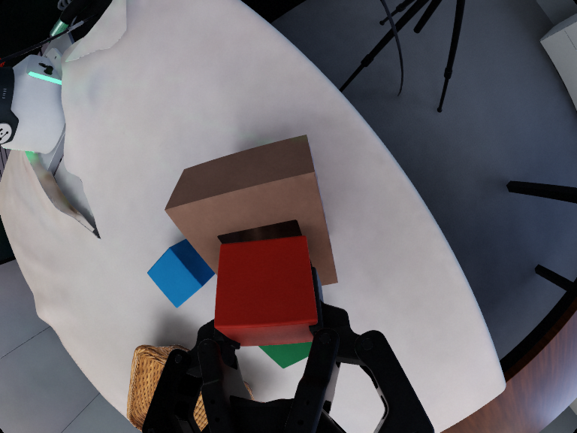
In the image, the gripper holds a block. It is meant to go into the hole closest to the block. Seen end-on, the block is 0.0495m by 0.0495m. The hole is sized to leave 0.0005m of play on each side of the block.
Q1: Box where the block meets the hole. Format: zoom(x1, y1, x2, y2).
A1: zoom(150, 160, 370, 380)
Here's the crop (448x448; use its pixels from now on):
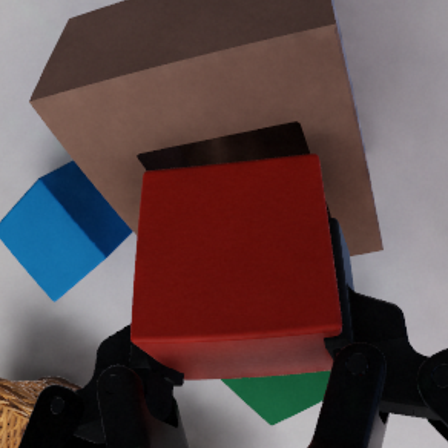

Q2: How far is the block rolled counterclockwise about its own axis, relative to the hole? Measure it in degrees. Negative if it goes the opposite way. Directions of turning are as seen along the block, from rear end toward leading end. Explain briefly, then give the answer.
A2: Across its leading end, its midline runs from (165, 212) to (320, 197)
Matched to the hole, that would run from (169, 218) to (319, 190)
So it's rolled about 9° clockwise
So: -9

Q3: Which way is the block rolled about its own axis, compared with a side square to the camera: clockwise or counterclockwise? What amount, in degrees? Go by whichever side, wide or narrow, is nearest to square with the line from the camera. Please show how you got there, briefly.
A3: Across its leading end, its midline runs from (165, 212) to (320, 197)
Square to the camera, that would run from (163, 207) to (320, 202)
So it's rolled about 8° counterclockwise
So: Counterclockwise, 8 degrees

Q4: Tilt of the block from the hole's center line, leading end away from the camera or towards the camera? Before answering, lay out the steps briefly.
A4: If it were straight, the block would be seen about 54° from end-on
It's seen about 60° from end-on
Its rear end leans 60 - 54 = 6° away from the camera, so its leading end points towards the camera
So: Towards

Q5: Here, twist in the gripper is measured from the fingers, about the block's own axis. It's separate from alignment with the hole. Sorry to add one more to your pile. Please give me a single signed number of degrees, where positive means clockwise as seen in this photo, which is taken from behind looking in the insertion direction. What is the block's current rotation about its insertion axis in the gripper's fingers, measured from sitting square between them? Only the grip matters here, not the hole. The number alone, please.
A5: 11

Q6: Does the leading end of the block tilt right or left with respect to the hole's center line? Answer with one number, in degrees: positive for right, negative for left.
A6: -3
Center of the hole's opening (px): (240, 190)
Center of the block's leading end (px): (241, 205)
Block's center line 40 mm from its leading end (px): (246, 328)
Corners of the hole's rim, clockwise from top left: (135, 154), (299, 120), (331, 218), (197, 240)
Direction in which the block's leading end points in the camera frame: [-0.07, -0.76, 0.65]
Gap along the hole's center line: 6.1 mm
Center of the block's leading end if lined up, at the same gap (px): (240, 205)
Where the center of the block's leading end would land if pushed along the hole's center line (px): (242, 190)
